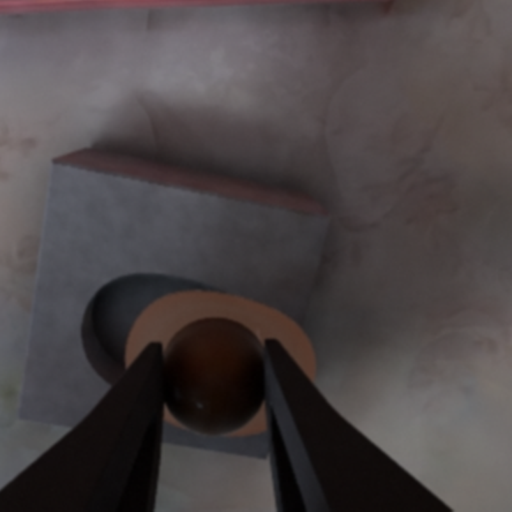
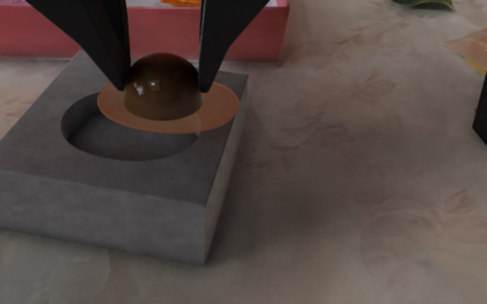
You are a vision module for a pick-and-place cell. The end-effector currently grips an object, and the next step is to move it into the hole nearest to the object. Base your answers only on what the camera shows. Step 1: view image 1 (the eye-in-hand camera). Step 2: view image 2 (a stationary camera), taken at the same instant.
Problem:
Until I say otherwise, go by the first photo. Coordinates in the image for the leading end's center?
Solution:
[221, 361]
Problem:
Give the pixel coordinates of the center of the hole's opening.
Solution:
[171, 339]
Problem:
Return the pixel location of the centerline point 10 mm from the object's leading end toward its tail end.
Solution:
[221, 382]
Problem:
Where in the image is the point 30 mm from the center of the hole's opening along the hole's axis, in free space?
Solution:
[157, 413]
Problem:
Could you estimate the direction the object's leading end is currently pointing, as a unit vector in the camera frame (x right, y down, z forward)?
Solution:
[-0.02, -0.13, 0.99]
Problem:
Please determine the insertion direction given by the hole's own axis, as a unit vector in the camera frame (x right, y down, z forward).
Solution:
[-0.03, -0.21, 0.98]
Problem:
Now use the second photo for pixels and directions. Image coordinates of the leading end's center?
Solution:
[169, 100]
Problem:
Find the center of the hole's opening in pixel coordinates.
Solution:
[132, 121]
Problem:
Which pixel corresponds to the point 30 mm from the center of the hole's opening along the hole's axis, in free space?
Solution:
[124, 48]
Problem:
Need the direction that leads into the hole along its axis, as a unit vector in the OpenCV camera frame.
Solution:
[-0.06, 0.75, 0.66]
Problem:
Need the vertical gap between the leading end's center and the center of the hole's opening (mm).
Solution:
10.4
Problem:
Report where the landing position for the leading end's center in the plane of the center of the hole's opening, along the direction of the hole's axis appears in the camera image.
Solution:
[170, 123]
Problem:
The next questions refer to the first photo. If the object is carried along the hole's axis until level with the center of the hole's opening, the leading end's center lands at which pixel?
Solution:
[221, 339]
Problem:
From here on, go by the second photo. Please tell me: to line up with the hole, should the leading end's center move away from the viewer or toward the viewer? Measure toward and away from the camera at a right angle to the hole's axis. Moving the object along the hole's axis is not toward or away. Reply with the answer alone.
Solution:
Away
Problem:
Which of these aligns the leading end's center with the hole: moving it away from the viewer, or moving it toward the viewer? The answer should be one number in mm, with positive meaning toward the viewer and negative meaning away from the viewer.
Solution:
-2.6
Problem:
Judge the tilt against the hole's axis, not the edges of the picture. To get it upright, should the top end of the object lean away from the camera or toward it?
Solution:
toward
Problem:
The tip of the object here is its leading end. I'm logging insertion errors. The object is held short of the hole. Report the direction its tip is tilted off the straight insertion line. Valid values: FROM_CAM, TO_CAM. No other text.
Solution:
TO_CAM
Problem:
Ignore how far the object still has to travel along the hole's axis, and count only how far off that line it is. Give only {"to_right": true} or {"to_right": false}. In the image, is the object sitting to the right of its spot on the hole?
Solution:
{"to_right": true}
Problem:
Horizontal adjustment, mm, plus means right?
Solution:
-13.7 mm
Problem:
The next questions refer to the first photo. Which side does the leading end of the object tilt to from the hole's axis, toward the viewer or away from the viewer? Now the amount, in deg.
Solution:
4.5° away
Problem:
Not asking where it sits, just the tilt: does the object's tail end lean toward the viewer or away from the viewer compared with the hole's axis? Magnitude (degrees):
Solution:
4.5° toward
